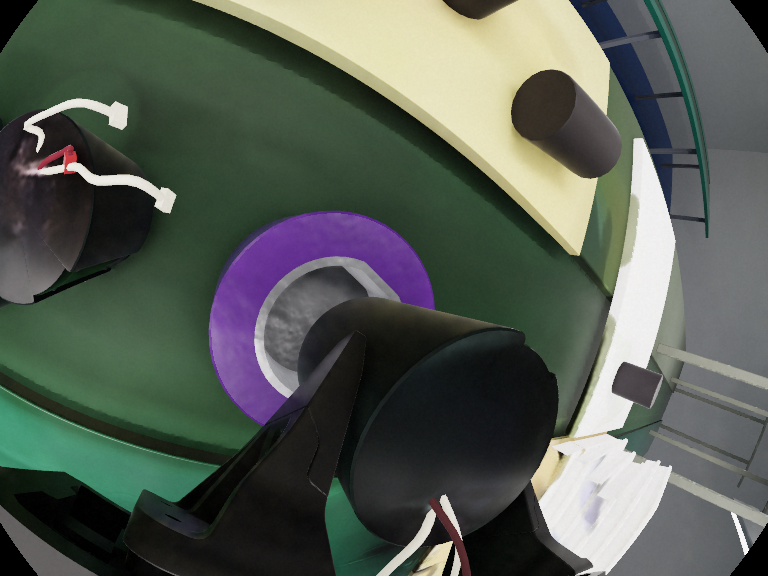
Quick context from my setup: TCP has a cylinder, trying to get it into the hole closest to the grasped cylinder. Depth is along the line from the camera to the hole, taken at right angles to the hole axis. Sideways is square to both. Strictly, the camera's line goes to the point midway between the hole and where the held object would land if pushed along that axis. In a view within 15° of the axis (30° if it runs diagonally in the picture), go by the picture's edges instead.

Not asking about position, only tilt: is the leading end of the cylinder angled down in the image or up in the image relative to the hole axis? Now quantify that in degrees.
1° down
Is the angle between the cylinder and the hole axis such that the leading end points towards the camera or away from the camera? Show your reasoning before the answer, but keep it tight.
Leading end at (365, 364)
50 mm back along its center line: (404, 397)
If it were straight, that would be at (414, 409)
The difference has a component of 13.9 px towards the camera
At about 1.63 px/mm, that's 13.9 / 1.63 = 8.5 mm
Its back end leans asin(8.5 / 50) = 10° that way, so its leading end points away from the camera
=> away
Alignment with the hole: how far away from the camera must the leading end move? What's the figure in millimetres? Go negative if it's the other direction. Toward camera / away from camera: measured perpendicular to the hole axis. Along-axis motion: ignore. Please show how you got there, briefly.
Leading end at (365, 364), hole at (335, 337)
Gap along the axis ≈ 10.2 mm
Pushed straight in, it lands at (358, 357)
Its miss has a component of 30.7 px away from the camera
Scale that way ≈ 1.52 px/mm
Offset = 30.7 / 1.52 = 20.2 mm
=> -20.2
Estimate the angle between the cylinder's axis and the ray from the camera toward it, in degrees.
25
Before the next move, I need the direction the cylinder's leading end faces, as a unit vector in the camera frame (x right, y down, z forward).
[-0.38, -0.05, 0.92]
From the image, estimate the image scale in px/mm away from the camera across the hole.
1.6
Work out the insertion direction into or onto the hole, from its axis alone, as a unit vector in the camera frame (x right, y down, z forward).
[-0.47, -0.18, 0.86]
